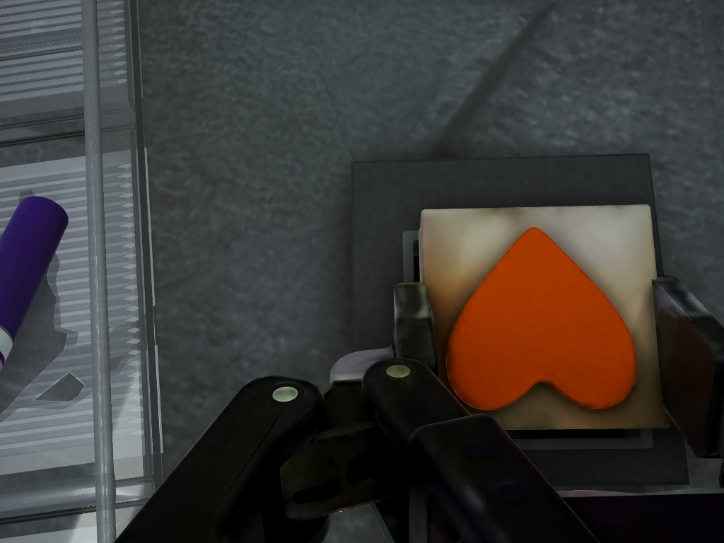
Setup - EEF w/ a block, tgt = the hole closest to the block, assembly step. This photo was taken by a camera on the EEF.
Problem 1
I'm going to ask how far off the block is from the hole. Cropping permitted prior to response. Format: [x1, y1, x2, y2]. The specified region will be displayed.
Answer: [344, 140, 724, 520]
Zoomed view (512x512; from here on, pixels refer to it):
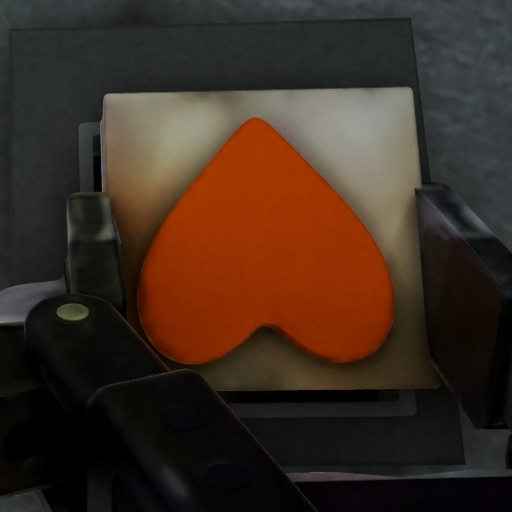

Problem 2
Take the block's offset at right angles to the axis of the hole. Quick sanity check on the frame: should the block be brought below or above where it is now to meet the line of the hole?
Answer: Below

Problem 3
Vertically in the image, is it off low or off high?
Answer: High

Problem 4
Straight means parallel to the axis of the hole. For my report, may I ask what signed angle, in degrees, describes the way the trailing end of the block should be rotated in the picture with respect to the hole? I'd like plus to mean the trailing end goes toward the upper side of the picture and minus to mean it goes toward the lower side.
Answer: +4°
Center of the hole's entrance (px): [239, 262]
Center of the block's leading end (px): [246, 250]
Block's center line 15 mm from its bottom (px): [262, 238]

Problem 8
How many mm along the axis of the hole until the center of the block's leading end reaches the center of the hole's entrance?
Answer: Unclear when looking along the axis: probably 0 to 18 mm. A look from the side would help.
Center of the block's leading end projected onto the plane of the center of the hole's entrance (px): [240, 258]
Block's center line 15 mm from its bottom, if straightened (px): [261, 232]
